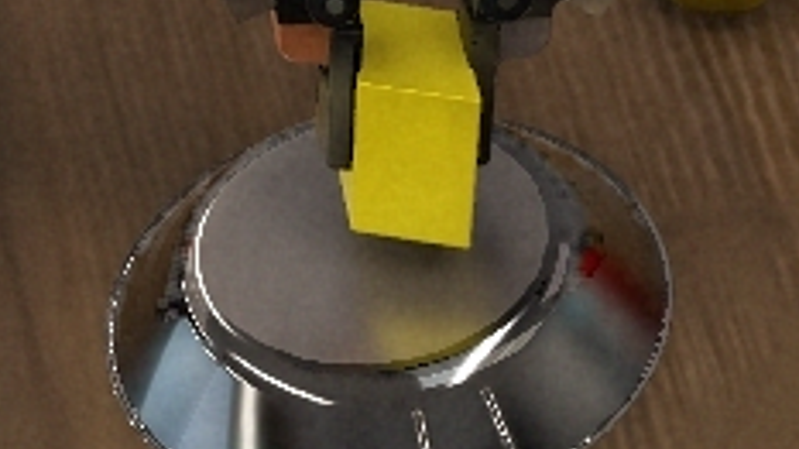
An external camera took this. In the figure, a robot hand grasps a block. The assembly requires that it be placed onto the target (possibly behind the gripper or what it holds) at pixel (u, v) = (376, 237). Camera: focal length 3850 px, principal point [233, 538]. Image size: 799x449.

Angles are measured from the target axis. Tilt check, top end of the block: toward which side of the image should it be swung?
Left
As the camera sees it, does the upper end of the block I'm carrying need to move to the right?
No
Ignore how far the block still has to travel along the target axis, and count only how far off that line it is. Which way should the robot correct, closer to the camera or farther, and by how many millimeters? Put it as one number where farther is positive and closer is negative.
-2.5 mm
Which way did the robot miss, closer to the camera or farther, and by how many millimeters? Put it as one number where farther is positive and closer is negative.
+2.5 mm
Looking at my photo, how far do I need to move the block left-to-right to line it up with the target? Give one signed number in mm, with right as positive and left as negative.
-7.0 mm
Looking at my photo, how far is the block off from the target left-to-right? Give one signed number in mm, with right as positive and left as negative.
+7.0 mm
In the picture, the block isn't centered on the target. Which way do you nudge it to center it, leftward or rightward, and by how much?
Leftward, 7.0 mm
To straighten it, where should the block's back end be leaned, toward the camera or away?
It should be leaned toward the camera.
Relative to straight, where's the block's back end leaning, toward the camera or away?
It's leaning away from the camera.
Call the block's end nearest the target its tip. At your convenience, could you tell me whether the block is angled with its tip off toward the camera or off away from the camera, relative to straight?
Toward
